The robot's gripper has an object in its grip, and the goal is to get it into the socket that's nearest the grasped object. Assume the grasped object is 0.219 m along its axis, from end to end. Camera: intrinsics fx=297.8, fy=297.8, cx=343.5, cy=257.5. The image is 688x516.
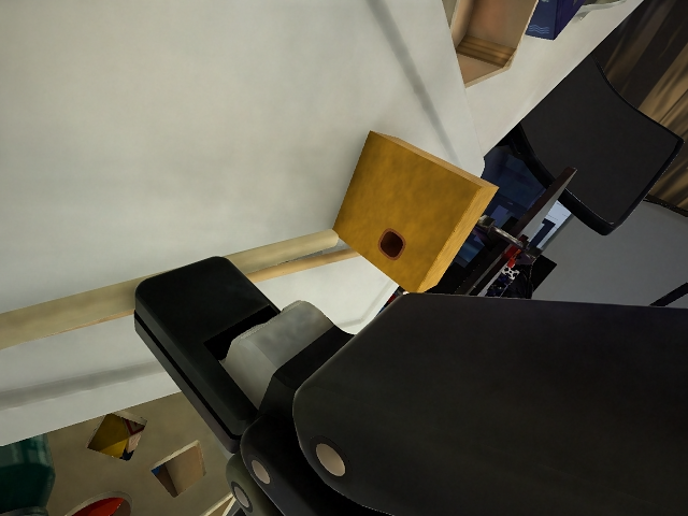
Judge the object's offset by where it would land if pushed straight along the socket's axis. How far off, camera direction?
7.1 mm too far from the camera.
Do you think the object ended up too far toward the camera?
No
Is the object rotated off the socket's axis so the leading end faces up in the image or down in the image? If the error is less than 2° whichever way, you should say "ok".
Up
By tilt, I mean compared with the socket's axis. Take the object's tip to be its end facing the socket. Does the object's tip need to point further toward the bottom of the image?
Yes
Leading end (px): (332, 237)
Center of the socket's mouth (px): (391, 244)
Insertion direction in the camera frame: [0.65, -0.16, 0.74]
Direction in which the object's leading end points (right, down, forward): [0.64, -0.24, 0.73]
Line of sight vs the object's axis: 44°
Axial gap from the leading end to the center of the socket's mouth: 29.1 mm
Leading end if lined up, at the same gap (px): (350, 254)
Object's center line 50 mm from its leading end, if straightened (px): (203, 258)
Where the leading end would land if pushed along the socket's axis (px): (375, 230)
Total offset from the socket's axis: 10.5 mm
